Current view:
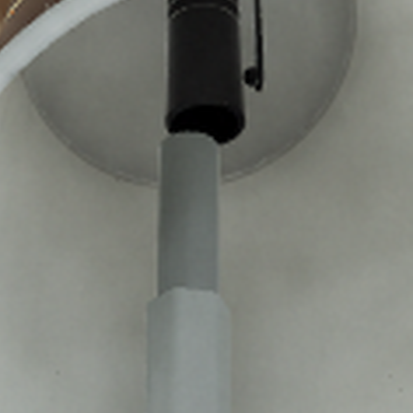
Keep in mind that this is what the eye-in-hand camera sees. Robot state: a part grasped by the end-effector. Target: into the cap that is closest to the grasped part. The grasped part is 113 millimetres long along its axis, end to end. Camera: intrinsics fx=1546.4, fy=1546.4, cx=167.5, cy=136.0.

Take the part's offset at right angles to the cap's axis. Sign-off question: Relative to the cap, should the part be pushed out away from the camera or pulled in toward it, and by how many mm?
Out away from the camera, 3 mm
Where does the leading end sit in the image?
(188, 148)
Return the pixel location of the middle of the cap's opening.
(205, 124)
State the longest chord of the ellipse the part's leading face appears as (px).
60
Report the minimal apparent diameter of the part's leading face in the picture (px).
34
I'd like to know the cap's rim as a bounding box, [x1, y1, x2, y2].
[171, 105, 238, 144]
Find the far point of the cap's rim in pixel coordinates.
(205, 144)
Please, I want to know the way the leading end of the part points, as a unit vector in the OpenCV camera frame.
[0.01, -0.82, 0.58]
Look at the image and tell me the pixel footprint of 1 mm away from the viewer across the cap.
3.8
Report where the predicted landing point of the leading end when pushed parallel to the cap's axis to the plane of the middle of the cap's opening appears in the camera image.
(188, 113)
